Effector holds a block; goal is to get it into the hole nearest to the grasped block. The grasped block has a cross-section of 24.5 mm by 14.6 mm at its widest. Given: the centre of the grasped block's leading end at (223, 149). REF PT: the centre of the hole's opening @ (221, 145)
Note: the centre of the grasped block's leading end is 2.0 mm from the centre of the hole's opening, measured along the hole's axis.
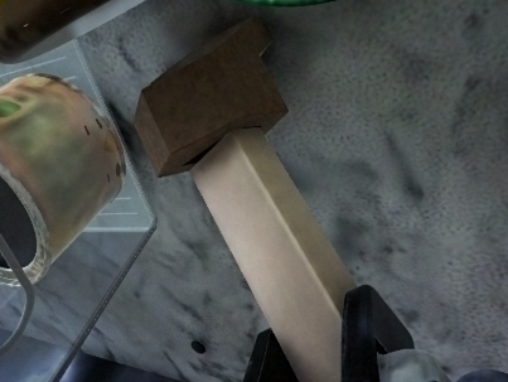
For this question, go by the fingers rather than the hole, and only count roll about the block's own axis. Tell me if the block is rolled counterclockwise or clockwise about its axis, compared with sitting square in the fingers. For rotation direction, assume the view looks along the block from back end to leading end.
counterclockwise
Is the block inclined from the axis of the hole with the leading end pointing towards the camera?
no
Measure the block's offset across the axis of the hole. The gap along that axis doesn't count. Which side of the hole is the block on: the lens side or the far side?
the lens side
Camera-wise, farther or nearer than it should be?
Nearer
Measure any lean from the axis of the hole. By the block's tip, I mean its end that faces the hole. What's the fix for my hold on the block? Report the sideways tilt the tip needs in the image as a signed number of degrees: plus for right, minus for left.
4°
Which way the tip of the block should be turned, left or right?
It should be turned to the right.
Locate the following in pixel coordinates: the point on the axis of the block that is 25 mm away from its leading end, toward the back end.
(260, 214)
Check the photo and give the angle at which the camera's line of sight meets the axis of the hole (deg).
78
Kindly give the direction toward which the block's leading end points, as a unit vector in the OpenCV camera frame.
[-0.45, -0.82, 0.36]
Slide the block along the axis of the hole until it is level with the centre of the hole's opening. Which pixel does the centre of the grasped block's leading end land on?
(220, 143)
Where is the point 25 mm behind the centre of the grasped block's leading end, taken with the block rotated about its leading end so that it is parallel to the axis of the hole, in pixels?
(256, 217)
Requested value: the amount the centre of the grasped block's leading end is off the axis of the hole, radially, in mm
4.0
